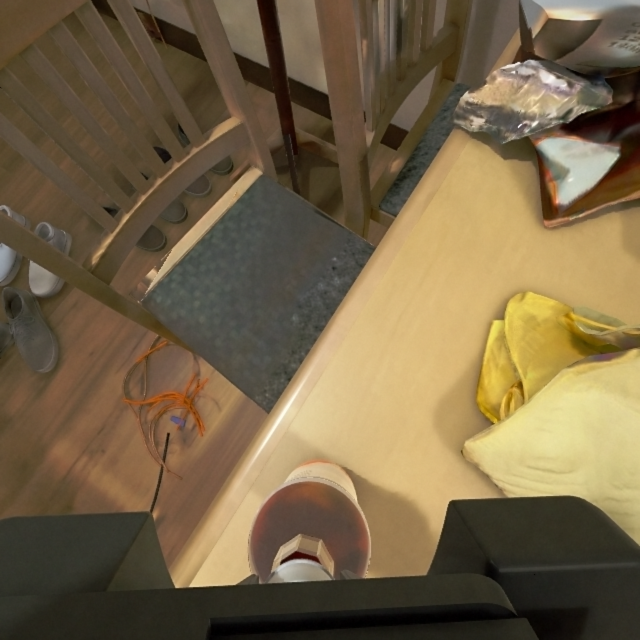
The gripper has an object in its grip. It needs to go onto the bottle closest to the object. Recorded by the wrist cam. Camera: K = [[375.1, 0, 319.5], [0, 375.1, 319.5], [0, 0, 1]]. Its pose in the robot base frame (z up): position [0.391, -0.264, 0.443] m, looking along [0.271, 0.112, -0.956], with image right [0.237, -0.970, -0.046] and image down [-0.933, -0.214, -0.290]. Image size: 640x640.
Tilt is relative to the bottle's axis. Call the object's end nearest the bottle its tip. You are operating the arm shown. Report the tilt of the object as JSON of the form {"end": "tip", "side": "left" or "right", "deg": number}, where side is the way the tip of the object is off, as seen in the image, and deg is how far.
{"end": "tip", "side": "left", "deg": 5}
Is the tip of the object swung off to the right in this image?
No.
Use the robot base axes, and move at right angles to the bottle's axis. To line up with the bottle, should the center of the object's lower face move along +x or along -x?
+x
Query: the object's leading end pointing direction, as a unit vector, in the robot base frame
[-0.05, 0.09, -0.99]
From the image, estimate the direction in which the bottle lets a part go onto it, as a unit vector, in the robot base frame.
[0.00, 0.00, -1.00]
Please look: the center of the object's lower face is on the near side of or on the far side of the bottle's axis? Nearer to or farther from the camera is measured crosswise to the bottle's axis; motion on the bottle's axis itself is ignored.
far side
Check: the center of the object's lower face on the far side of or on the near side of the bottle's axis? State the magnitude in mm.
6.1 mm to the far side
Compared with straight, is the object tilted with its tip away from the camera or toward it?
It's tilted with its tip away from the camera.
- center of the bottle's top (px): (299, 583)
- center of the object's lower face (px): (299, 607)
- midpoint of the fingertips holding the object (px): (296, 583)
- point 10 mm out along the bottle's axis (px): (297, 594)
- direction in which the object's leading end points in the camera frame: [-0.05, 0.32, 0.95]
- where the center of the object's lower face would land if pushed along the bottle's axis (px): (300, 603)
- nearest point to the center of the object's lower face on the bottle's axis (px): (298, 587)
